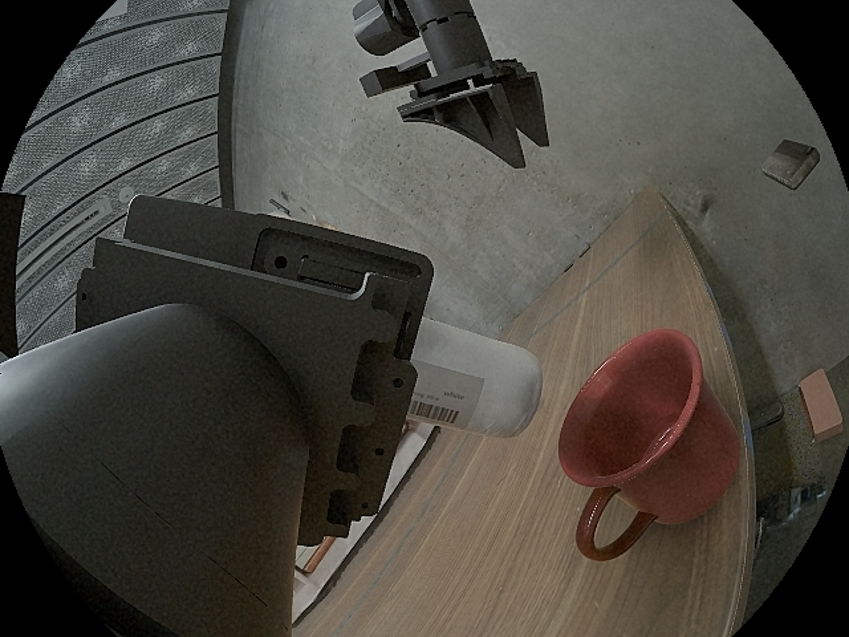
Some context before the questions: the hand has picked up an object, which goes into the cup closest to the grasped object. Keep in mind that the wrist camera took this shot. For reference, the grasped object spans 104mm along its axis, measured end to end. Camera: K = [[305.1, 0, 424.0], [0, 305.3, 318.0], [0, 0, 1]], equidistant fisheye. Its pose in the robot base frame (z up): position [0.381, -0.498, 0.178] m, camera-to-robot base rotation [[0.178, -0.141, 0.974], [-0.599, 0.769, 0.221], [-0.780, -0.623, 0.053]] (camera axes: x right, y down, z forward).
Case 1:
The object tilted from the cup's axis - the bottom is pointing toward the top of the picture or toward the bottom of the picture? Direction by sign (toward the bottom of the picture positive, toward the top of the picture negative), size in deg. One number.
-22
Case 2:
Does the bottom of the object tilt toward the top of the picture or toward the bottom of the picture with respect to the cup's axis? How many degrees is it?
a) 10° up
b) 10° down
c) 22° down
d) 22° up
d
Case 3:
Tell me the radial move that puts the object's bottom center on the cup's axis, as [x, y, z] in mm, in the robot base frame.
[-15.0, -33.0, 0.0]
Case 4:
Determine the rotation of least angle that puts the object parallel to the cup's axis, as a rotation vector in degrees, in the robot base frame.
[21, 8, 0]
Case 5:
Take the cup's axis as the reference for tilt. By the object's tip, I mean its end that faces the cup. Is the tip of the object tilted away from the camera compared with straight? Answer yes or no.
yes
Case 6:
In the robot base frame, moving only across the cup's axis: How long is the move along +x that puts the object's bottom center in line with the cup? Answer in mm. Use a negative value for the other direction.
-15.0
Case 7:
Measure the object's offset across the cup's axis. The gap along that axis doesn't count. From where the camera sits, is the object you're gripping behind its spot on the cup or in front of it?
Behind
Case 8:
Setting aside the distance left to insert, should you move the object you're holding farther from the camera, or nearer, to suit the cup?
Nearer
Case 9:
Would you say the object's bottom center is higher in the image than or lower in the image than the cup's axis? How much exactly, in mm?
31.0 mm lower
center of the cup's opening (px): (621, 399)
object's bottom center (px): (526, 397)
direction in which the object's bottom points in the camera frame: [0.96, 0.28, 0.00]
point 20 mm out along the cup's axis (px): (598, 377)
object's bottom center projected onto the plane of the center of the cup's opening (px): (570, 432)
